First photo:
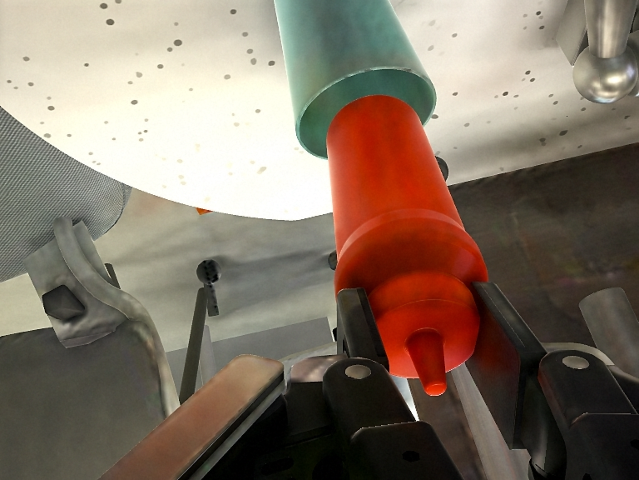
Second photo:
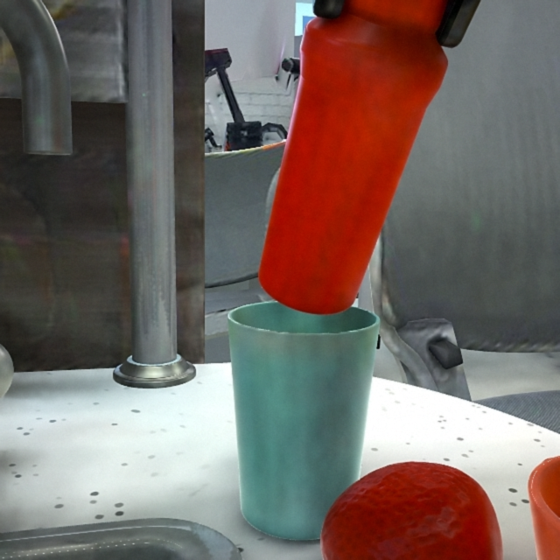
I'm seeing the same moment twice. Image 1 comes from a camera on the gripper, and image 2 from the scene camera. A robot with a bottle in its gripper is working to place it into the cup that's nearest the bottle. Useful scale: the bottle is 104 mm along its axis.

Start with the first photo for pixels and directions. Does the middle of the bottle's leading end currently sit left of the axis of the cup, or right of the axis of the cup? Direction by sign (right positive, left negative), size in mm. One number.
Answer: 0.4

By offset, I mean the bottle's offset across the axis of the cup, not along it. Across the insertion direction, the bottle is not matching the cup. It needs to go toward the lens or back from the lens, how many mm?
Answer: Back from the lens, 2.1 mm.

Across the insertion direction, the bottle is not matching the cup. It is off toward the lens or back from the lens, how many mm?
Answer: Toward the lens, 2.1 mm.

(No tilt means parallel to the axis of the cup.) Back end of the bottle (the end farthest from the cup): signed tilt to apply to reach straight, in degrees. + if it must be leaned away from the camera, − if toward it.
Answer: 24°

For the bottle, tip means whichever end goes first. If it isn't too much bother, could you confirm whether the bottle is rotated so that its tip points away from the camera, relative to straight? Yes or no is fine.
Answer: Yes

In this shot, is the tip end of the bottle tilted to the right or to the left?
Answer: It's tilted to the right.

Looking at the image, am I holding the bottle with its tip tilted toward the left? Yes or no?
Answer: No
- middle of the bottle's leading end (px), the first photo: [373, 136]
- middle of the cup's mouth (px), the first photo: [366, 118]
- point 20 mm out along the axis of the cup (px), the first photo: [382, 167]
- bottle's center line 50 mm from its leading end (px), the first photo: [397, 231]
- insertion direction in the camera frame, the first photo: [-0.22, -0.85, 0.47]
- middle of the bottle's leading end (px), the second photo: [306, 288]
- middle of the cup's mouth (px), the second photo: [303, 315]
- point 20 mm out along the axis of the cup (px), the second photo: [305, 252]
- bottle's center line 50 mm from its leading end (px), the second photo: [350, 134]
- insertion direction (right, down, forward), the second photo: [-0.02, 0.99, 0.16]
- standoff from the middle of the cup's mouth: 9.1 mm
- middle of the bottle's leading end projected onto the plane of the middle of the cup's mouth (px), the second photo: [305, 316]
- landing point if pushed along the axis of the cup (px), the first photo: [366, 114]
